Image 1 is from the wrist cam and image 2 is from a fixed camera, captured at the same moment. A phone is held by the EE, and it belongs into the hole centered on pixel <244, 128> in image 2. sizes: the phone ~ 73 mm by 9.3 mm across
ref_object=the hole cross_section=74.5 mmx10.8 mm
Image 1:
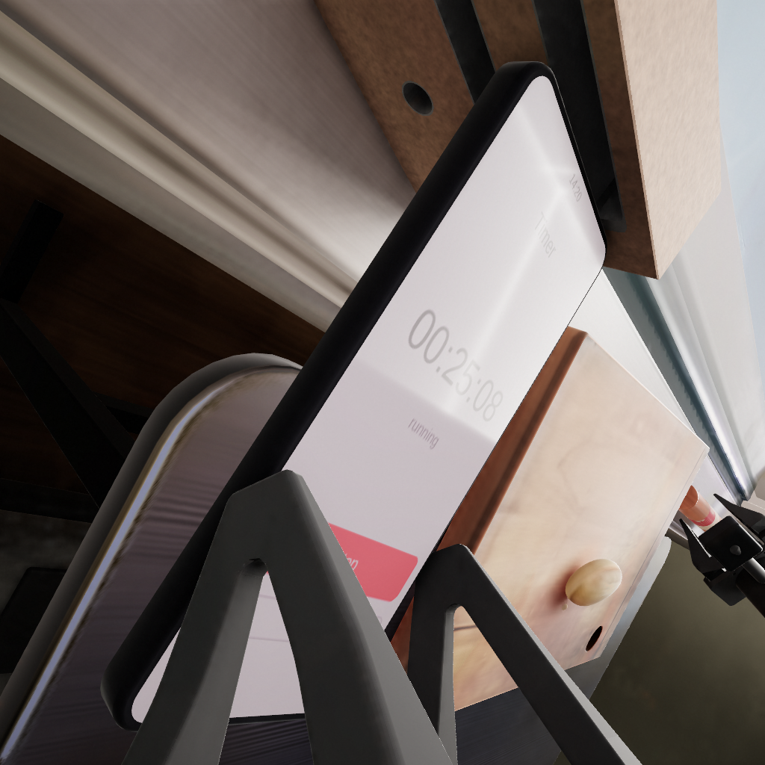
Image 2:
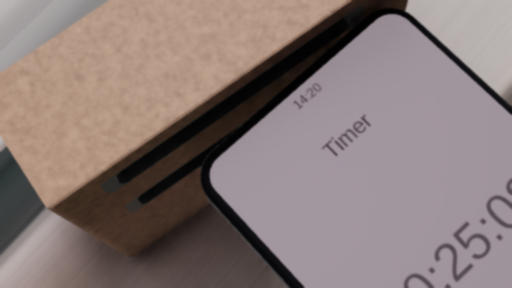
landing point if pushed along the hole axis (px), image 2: (280, 72)
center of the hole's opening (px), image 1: (488, 101)
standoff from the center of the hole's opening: 5 mm

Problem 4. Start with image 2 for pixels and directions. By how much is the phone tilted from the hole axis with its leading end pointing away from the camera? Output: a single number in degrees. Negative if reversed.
0
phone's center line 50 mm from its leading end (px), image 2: (426, 222)
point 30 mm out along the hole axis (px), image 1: (422, 181)
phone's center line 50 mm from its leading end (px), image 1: (469, 328)
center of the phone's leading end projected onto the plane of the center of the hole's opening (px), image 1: (581, 152)

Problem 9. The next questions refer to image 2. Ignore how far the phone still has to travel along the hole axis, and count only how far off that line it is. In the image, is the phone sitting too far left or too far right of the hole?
Right

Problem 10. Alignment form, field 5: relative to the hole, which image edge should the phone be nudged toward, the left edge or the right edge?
Left edge
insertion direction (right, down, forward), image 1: [0.61, -0.78, 0.18]
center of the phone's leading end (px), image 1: (571, 165)
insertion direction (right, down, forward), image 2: [-0.58, -0.78, 0.25]

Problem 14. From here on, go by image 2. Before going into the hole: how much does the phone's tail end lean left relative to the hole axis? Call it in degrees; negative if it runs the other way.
-7

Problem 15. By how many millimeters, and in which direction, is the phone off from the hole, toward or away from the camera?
22 mm toward the camera

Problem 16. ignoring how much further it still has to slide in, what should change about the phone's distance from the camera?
make it farther

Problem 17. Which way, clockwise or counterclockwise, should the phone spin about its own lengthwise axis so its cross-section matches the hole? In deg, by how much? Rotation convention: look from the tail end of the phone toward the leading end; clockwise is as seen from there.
counterclockwise, 2°
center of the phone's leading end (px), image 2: (291, 86)
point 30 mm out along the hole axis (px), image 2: (305, 210)
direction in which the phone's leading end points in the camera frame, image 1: [0.53, -0.84, 0.10]

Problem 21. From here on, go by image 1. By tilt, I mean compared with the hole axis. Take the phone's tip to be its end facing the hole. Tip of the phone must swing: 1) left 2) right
2

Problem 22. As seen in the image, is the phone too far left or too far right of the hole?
Too far right

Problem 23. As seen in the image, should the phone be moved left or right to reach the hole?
Left
